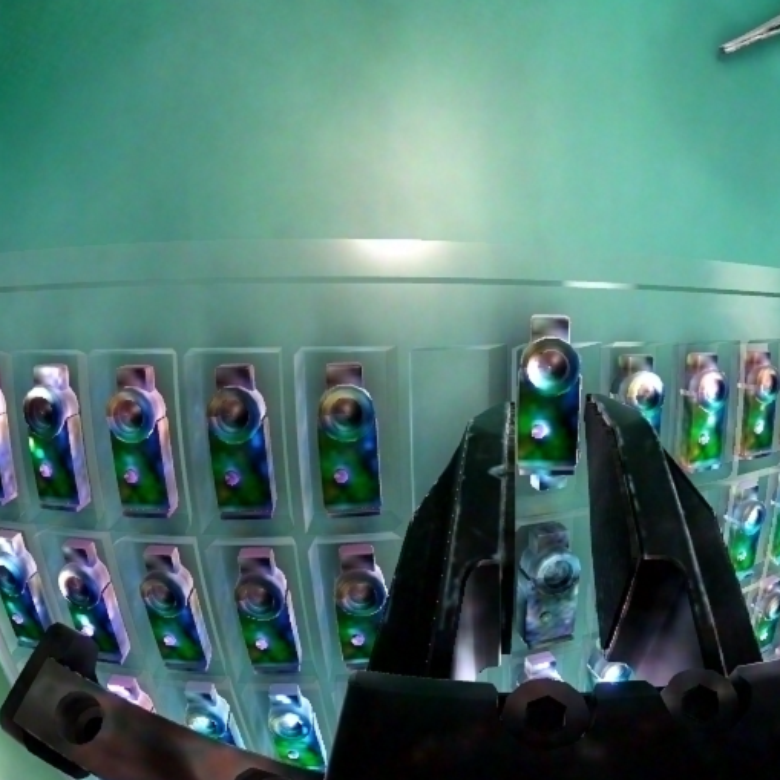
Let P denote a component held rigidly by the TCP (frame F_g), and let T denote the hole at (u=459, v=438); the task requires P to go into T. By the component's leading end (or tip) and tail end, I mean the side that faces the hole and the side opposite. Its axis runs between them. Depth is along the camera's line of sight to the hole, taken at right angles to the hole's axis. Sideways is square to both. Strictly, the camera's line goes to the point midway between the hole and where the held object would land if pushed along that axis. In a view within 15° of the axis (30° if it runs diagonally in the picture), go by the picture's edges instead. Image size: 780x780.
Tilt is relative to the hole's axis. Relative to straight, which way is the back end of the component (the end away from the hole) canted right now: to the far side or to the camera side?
Camera side
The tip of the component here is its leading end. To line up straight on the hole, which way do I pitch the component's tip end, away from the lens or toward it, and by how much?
Toward the lens, 16°
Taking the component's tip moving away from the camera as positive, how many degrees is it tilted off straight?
16°
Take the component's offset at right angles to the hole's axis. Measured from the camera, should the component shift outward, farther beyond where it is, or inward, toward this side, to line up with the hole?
Inward
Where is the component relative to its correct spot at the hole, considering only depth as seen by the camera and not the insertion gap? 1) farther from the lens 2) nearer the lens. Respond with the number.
1
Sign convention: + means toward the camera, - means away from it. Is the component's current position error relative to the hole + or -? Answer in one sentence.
The error is -.
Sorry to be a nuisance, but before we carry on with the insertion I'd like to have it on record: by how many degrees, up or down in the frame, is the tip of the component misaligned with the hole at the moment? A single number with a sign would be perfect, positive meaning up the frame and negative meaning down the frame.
+14°
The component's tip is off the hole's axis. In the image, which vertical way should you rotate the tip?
Down
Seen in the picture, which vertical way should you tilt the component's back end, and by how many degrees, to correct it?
Up, 14°
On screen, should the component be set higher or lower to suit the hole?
lower
